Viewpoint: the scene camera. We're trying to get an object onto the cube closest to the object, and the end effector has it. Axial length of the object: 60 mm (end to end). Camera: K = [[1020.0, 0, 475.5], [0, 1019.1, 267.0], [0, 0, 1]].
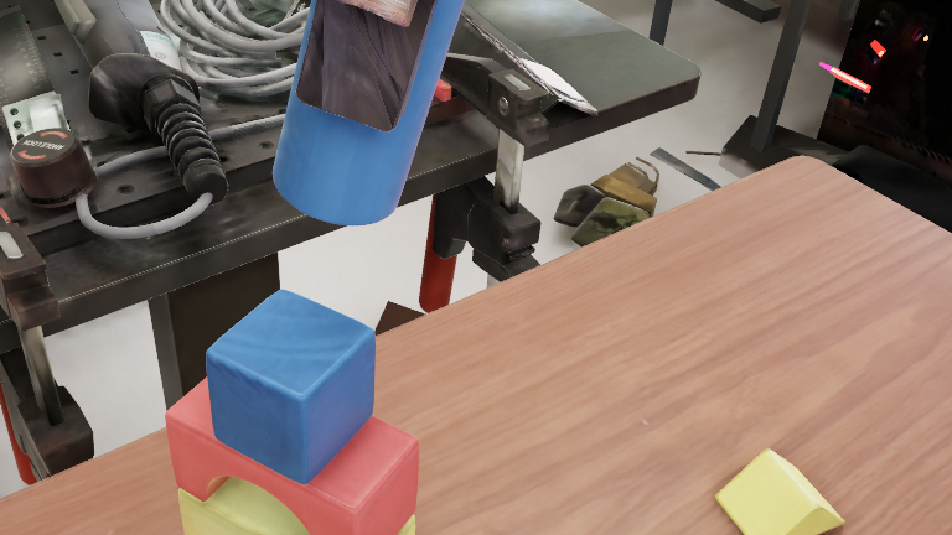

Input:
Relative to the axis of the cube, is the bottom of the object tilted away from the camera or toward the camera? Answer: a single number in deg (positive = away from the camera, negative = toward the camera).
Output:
3
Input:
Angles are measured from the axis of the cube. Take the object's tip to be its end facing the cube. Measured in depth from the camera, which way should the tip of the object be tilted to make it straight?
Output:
Toward the camera
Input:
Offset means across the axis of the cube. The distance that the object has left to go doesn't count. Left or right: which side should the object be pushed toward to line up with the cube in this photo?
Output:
left
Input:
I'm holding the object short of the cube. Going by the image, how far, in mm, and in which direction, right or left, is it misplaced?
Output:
11 mm, right
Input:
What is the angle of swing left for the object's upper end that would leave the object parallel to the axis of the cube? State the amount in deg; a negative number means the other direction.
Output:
12
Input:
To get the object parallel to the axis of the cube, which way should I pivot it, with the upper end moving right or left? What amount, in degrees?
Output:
left, 12 degrees
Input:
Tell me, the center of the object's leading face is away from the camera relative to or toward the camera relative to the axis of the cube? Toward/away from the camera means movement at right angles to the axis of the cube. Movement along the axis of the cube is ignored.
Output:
away
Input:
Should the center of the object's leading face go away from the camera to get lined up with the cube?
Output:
no
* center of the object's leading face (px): (336, 187)
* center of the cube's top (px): (291, 338)
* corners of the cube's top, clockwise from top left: (200, 350), (281, 283), (378, 326), (303, 400)
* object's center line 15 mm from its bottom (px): (349, 134)
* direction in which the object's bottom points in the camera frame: [-0.29, 0.75, 0.60]
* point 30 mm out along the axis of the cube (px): (286, 235)
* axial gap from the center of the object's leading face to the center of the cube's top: 31 mm
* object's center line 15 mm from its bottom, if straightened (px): (335, 131)
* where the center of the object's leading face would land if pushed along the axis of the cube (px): (337, 289)
